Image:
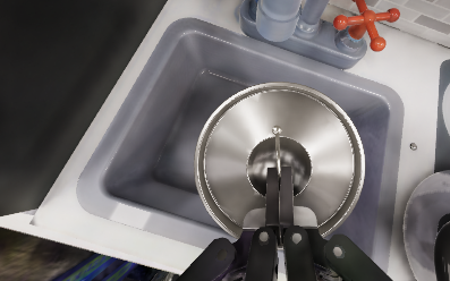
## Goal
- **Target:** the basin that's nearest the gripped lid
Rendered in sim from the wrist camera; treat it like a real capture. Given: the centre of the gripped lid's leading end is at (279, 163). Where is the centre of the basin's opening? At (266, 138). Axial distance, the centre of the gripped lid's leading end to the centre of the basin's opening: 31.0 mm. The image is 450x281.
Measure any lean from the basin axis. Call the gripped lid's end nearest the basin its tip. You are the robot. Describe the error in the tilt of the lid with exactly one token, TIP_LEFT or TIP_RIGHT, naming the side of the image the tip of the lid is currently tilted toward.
TIP_RIGHT
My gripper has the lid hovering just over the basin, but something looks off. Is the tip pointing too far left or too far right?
Too far right.
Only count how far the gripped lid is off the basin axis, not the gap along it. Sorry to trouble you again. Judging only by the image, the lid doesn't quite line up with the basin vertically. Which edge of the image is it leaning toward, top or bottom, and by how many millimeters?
Bottom, 22.0 mm
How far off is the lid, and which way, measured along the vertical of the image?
22.0 mm toward the bottom
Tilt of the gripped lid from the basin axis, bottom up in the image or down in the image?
Up
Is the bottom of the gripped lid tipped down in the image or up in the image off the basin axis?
Up
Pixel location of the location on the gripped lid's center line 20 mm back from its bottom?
(279, 174)
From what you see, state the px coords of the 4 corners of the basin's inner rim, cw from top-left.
(183, 26), (392, 100), (369, 277), (93, 190)
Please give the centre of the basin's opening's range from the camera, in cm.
19.4 cm
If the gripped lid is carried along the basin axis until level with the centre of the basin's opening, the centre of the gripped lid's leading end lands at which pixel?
(273, 163)
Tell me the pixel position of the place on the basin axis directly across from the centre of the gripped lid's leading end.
(270, 133)
